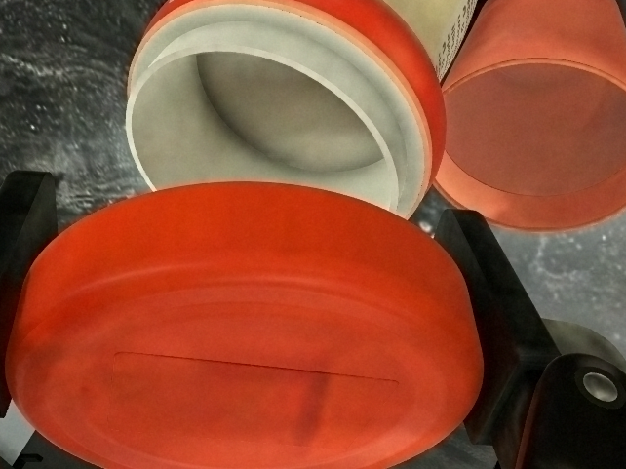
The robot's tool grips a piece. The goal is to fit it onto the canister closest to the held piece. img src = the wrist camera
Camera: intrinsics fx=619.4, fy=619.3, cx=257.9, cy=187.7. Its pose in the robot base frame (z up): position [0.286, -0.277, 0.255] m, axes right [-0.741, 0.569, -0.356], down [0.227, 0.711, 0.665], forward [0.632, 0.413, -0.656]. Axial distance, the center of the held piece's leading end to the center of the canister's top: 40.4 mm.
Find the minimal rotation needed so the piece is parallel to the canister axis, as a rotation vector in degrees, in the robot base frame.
[13, 17, 0]
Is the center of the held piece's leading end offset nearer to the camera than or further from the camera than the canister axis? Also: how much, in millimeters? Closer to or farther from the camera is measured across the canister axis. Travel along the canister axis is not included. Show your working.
Leading end at x=245, y=333, canister at x=253, y=171
Gap along the axis ≈ 40.4 mm
Pushed straight on, it lands at x=315, y=178
Its miss has a component of 21.8 px nearer to the camera
Scale that way ≈ 3.14 px/mm
Offset = 21.8 / 3.14 = 6.9 mm
Final answer: nearer, 6.9 mm
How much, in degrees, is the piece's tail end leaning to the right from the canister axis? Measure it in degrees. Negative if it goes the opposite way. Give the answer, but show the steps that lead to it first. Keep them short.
Leading end at x=245, y=333
10 mm back along its center line: x=245, y=388
If it were straight, that would be at x=222, y=384
The difference has a component of 21.7 px to the right
At about 6.28 px/mm, that's 21.7 / 6.28 = 3.5 mm
Its tail end leans asin(3.5 / 10) = 20° that way, so its leading end points to the left
Final answer: 20
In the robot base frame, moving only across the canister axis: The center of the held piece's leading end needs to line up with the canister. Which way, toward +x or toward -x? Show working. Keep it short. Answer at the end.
Move to the right ≈ -12.6 mm, along [-0.58, 0.82, 0.00]
Move further from the camera ≈ 6.9 mm, along [0.82, 0.58, 0.00]
x: -12.6 × -0.58 + 6.9 × 0.82 = 13.0 mm
Final answer: +x
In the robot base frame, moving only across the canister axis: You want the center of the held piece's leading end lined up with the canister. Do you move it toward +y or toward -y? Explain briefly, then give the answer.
Move to the right ≈ -12.6 mm, along [-0.58, 0.82, 0.00]
Move further from the camera ≈ 6.9 mm, along [0.82, 0.58, 0.00]
y: -12.6 × 0.82 + 6.9 × 0.58 = -6.3 mm
Final answer: -y
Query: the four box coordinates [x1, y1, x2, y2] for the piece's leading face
[22, 179, 467, 426]
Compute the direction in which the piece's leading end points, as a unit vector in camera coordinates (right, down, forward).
[-0.01, -0.71, 0.70]
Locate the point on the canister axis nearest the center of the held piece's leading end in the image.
x=172, y=317
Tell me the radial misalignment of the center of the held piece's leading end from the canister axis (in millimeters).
14.4 mm
